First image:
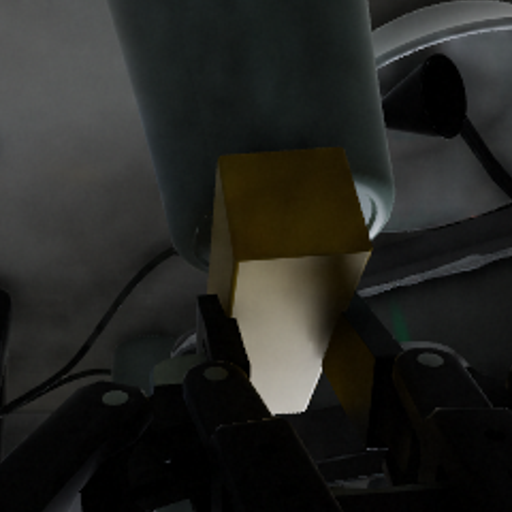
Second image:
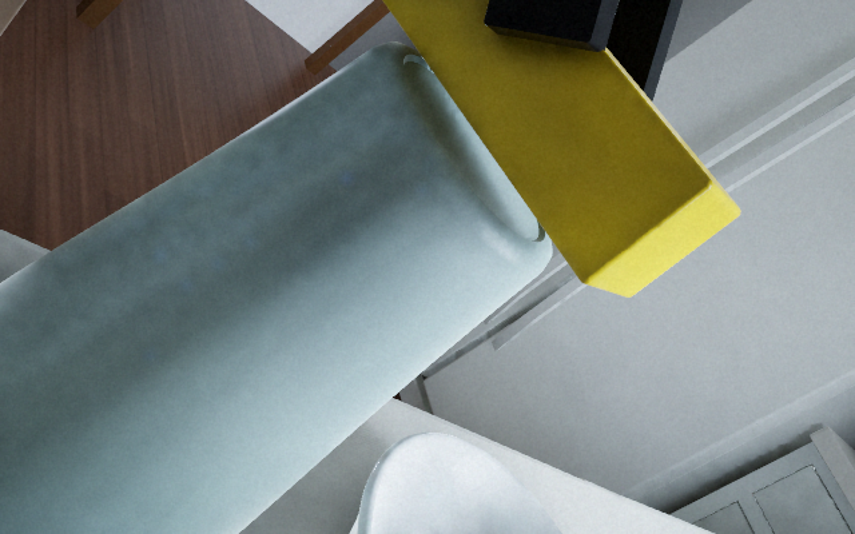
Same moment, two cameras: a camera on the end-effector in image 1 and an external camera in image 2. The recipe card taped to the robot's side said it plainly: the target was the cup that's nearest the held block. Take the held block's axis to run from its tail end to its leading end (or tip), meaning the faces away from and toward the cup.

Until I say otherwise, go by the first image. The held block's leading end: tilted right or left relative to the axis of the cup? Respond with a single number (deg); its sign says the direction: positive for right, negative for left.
-1

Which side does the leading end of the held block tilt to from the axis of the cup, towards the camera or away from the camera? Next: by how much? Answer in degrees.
5° away

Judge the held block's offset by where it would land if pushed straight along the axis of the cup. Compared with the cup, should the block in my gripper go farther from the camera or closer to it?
It should go closer to the camera.

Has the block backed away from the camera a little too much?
Yes

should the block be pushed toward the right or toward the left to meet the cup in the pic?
toward the right

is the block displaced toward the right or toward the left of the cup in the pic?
toward the left
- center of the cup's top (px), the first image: (282, 230)
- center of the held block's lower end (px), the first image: (260, 259)
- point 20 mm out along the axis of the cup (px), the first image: (296, 299)
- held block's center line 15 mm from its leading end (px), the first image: (269, 309)
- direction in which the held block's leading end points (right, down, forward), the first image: [-0.08, -0.85, 0.52]
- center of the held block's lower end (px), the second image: (490, 131)
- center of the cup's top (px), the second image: (473, 150)
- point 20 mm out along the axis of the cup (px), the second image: (551, 92)
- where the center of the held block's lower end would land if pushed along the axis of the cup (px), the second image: (464, 151)
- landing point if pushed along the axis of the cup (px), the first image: (256, 237)

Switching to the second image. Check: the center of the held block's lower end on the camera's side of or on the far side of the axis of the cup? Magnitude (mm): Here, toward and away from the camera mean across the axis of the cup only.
7 mm to the camera's side

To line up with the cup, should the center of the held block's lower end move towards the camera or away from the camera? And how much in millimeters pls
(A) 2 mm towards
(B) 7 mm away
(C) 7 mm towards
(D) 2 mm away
B
